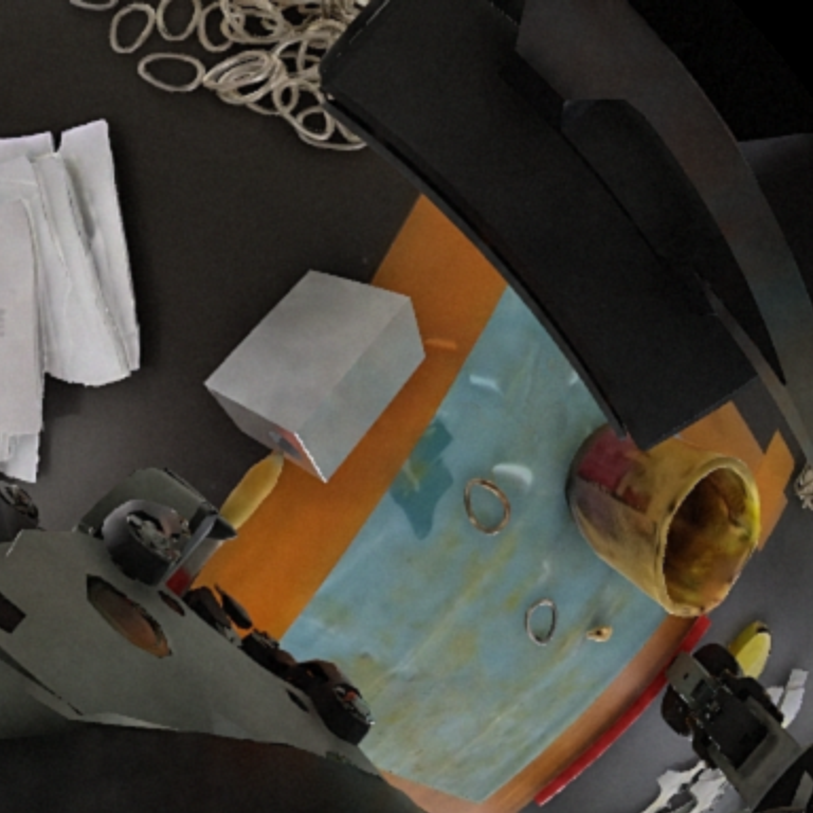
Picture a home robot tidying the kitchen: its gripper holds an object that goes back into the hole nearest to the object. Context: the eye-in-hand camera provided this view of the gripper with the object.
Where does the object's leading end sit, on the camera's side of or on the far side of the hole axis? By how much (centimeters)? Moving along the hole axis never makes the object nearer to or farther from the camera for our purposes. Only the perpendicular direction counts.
Hard to tell from this view: somewhere between 0.1 cm to the far side and 1.4 cm to the far side. I'd look again from closer, or from another side.
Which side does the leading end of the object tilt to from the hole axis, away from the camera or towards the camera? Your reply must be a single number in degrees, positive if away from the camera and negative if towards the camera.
4
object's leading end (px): (284, 451)
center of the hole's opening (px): (286, 446)
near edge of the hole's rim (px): (289, 442)
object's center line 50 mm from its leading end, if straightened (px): (182, 570)
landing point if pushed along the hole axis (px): (284, 450)
